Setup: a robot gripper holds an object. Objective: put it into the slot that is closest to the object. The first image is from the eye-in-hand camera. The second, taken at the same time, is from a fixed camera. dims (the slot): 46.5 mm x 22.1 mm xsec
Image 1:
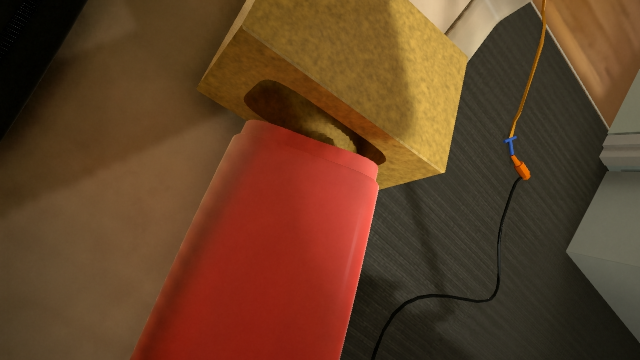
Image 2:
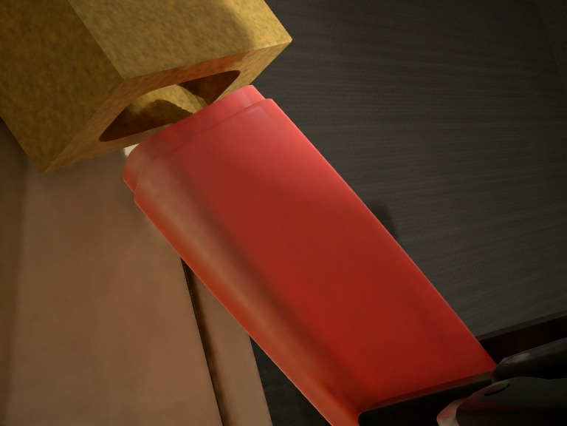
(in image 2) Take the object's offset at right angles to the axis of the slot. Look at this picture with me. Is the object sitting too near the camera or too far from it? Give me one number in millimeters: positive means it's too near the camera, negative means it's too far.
-2.1 mm
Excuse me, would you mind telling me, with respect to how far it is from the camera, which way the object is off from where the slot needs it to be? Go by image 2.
Too far from the camera
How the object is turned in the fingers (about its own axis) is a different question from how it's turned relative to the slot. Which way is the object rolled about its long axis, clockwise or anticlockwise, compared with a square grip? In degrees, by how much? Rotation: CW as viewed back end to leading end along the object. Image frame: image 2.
Anticlockwise, 19°
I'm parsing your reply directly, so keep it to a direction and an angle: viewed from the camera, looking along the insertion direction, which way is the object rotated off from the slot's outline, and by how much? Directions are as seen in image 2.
counterclockwise 25°
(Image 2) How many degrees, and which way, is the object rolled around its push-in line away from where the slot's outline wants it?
25° counterclockwise.
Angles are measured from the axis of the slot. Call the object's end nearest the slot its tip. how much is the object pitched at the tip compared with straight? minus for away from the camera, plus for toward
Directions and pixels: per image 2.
-7°
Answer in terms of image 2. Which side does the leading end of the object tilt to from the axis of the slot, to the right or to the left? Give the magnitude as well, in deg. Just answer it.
Left, 5°
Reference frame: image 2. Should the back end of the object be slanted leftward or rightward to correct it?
It should be slanted leftward.
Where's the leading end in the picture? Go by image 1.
(308, 155)
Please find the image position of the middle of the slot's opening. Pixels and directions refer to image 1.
(316, 131)
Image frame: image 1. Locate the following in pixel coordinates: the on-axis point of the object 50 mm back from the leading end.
(251, 319)
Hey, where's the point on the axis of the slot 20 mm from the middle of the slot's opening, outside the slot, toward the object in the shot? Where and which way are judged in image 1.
(295, 187)
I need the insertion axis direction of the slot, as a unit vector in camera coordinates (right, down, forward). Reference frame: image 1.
[0.30, -0.86, 0.41]
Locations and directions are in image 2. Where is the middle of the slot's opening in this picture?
(173, 104)
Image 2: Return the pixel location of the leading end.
(189, 131)
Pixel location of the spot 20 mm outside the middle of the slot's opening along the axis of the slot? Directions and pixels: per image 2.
(217, 166)
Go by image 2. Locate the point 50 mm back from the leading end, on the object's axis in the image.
(313, 275)
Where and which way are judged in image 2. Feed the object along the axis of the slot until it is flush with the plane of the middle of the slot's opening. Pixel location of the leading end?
(172, 108)
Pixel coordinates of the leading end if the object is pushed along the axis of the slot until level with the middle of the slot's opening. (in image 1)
(316, 135)
